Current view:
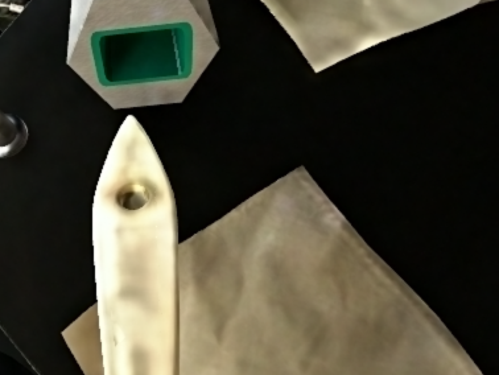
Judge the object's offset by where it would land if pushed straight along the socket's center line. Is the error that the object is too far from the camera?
Yes
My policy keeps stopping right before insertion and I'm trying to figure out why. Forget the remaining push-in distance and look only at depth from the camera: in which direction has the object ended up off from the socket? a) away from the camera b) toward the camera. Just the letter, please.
a
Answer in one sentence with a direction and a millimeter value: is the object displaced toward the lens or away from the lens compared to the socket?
It is displaced 9.4 mm away from the lens.
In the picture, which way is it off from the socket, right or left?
left
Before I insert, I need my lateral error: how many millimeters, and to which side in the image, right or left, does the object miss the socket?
5.1 mm, left
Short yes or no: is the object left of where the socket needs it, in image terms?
Yes
